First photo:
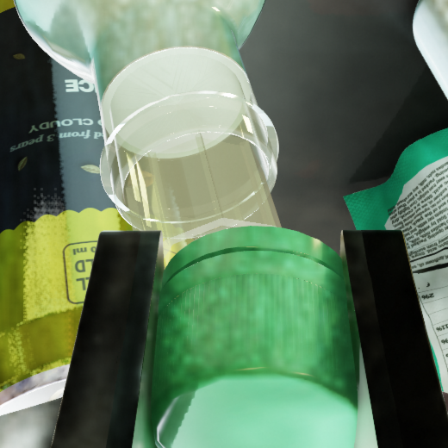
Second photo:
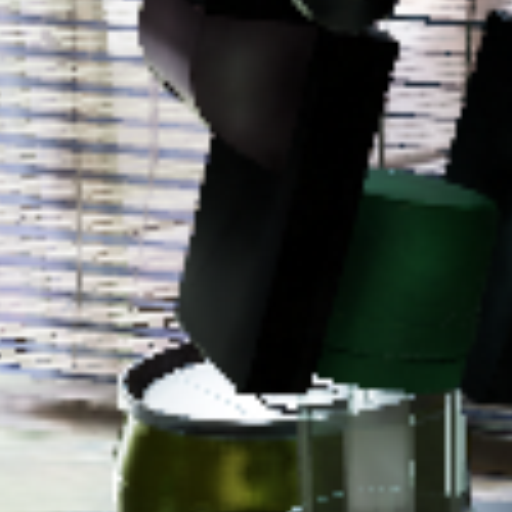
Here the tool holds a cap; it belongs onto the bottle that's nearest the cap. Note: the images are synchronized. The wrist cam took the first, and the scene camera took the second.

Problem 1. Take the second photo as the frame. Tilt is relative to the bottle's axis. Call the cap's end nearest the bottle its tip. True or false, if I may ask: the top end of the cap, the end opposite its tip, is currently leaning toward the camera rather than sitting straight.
False
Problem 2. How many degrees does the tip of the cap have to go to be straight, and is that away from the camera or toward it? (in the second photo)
3°, away from the camera
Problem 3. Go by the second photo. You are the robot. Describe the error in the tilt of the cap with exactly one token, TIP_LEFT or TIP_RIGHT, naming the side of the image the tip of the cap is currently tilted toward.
TIP_LEFT
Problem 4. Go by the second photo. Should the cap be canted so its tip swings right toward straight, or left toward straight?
Right
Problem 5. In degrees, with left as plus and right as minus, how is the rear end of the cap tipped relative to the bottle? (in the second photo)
-13°
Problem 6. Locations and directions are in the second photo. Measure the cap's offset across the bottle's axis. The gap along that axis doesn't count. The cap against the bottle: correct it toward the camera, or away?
away
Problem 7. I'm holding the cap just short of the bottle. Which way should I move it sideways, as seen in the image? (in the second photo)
Right.
